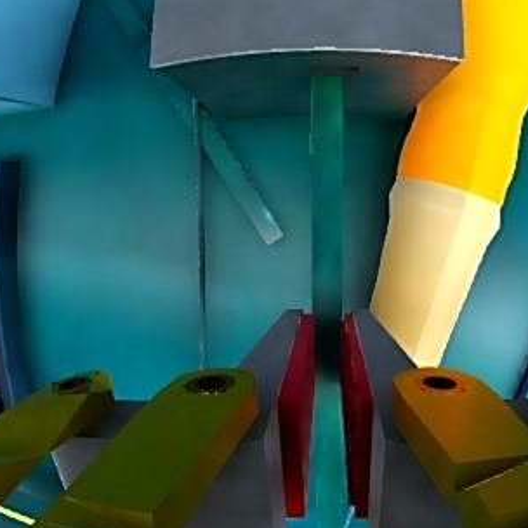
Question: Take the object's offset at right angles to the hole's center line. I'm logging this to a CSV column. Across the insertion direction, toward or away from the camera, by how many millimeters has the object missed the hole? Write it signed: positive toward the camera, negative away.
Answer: -4

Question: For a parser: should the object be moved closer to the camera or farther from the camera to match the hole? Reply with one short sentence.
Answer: It should be moved closer to the camera.

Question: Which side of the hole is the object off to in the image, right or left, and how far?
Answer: Left, 2 mm

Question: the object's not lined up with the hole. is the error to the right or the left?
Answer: to the left

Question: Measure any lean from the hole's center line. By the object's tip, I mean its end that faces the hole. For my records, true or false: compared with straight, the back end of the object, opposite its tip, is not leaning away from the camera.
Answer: True

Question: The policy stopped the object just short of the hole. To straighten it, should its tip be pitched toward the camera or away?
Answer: Its tip should be pitched toward the camera.

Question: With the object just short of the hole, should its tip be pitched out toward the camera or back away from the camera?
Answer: Out toward the camera
